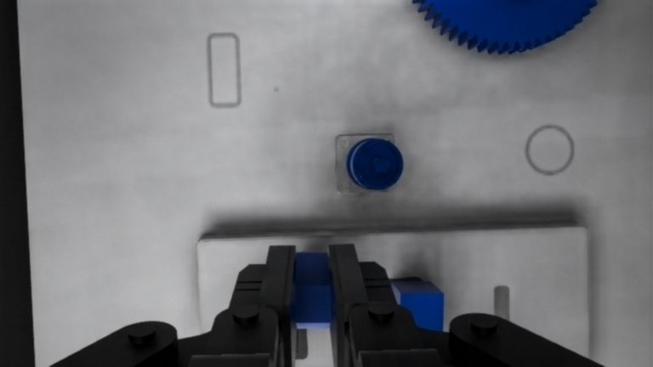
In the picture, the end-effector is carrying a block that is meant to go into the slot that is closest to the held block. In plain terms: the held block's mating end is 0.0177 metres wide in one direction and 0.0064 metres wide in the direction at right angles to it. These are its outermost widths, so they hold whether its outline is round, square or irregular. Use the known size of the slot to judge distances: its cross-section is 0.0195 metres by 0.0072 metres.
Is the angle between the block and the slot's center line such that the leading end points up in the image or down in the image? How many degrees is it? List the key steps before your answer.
Leading end at [312, 281]
20 mm back along its center line: [312, 298]
If it were straight, that would be at [314, 298]
The difference has a component of 0.4 px down in the image
At about 3.88 px/mm, that's 0.4 / 3.88 = 0.1 mm
Its rear end leans asin(0.1 / 20) = 0° that way
Final answer: 0°
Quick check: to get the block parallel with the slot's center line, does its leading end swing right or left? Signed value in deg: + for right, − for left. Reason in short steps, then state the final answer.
Leading end at [312, 281]
20 mm back along its center line: [312, 298]
If it were straight, that would be at [314, 298]
The difference has a component of 1.8 px left
At about 3.92 px/mm, that's 1.8 / 3.92 = 0.5 mm
Its rear end leans asin(0.5 / 20) = 1° that way, so its leading end points right
Final answer: -1
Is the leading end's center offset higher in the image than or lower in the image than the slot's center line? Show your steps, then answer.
Leading end at [312, 281], slot at [285, 320]
Gap along the axis ≈ 2.5 mm
Pushed straight in, it lands at [311, 280]
Its miss has a component of 39.9 px up in the image
Scale that way ≈ 3.39 px/mm
Offset = 39.9 / 3.39 = 11.8 mm
Final answer: Higher
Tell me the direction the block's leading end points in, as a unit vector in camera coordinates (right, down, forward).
[-0.03, -0.05, 1.00]
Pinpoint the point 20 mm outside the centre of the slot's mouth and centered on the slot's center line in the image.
[284, 341]
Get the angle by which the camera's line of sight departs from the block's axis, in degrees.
12°
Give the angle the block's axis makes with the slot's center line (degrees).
1°
